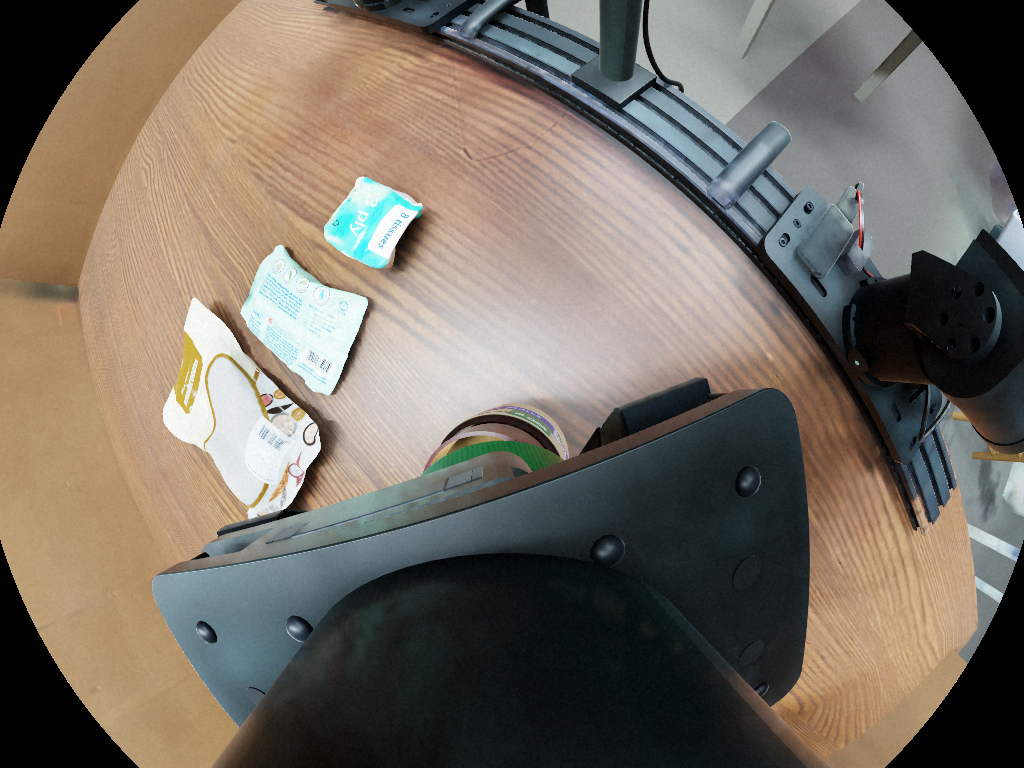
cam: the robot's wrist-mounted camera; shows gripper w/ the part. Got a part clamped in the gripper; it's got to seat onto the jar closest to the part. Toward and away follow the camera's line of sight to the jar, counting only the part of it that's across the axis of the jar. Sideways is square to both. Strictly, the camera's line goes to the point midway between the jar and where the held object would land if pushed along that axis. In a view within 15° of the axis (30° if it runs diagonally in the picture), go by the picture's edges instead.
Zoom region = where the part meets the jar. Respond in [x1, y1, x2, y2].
[340, 380, 680, 720]
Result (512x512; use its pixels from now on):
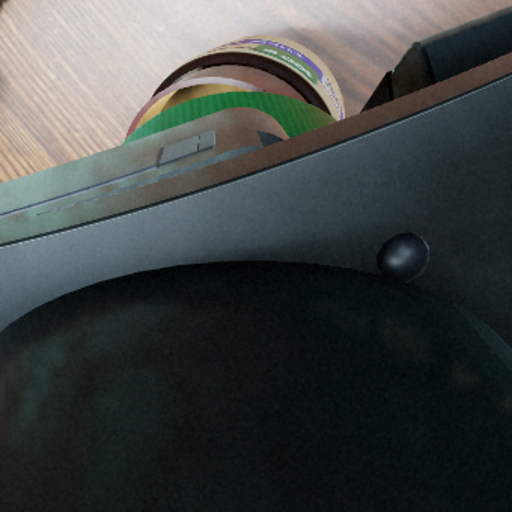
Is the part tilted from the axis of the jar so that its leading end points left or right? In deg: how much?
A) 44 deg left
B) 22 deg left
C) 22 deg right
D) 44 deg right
B
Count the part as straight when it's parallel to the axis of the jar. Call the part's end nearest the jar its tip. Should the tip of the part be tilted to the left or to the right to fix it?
The tip should be tilted to the right.
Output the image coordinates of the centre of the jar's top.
(218, 179)
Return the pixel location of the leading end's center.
(238, 219)
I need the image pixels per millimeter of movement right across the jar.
3.6
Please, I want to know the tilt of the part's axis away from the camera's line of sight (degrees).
37 deg
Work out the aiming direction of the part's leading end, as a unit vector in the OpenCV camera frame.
[-0.15, -0.25, 0.96]
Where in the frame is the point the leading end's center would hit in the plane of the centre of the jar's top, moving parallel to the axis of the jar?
(255, 185)
